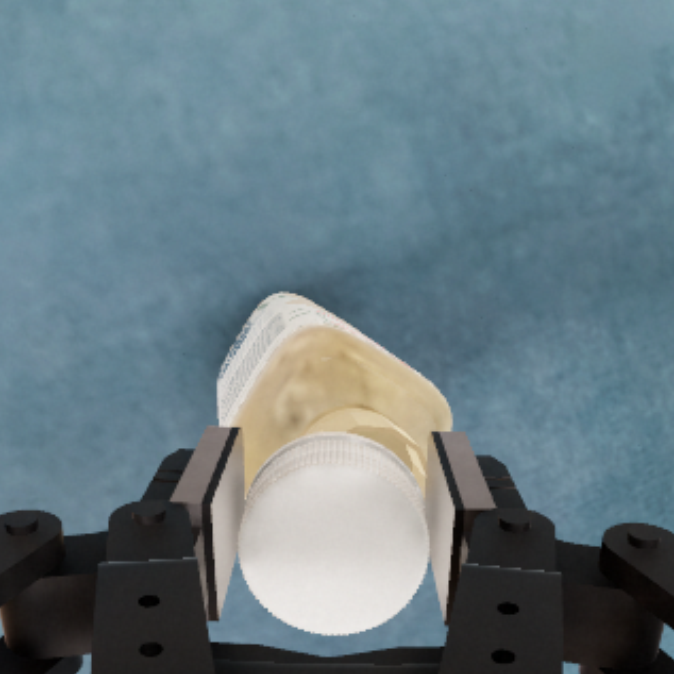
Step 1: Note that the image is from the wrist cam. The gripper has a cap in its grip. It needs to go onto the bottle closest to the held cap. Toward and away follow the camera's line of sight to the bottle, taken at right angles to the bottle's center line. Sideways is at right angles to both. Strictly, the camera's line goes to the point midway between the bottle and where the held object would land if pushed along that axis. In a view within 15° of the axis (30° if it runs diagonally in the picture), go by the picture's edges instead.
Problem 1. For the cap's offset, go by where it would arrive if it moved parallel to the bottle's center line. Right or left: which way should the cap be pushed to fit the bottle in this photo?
It should be pushed to the right.
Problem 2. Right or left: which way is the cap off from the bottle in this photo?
It's off to the left.
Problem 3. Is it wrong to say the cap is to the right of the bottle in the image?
Yes
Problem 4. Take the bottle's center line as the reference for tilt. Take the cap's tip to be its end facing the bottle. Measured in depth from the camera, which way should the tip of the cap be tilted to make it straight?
Toward the camera
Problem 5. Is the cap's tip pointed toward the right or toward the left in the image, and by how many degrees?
Toward the right, 8°
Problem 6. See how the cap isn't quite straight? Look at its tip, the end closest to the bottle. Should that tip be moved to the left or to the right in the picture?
Left
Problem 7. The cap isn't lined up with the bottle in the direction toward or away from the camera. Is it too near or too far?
Too near
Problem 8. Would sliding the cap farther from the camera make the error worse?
No
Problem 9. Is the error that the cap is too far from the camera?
No
